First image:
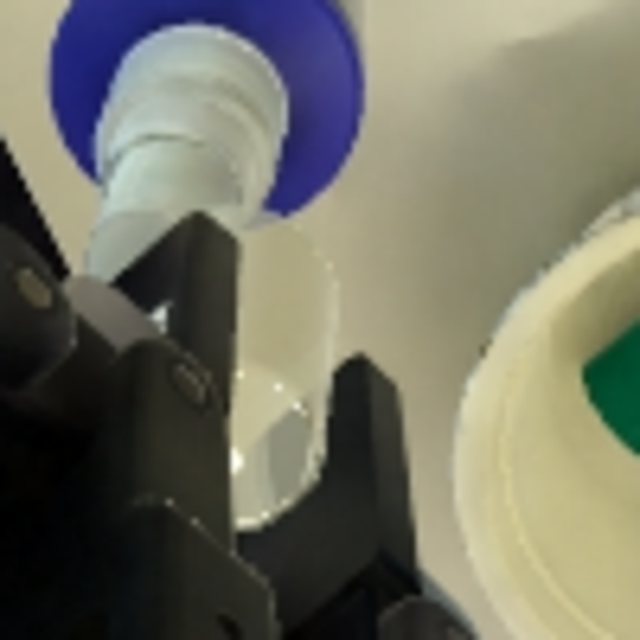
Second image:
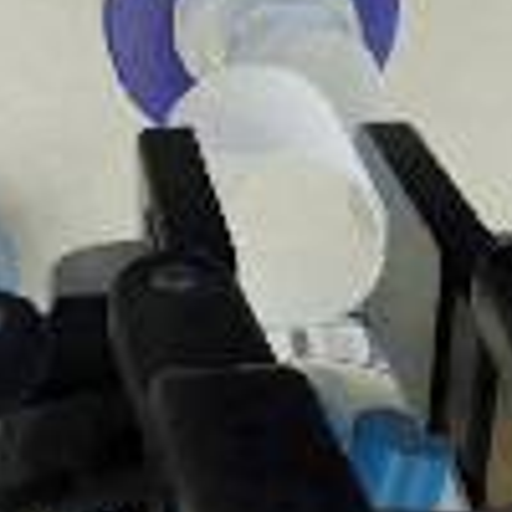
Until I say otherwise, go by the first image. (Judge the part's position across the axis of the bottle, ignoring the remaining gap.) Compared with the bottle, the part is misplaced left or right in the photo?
Right
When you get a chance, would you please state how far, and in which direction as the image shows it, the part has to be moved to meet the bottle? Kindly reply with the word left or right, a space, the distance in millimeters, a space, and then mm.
left 12 mm
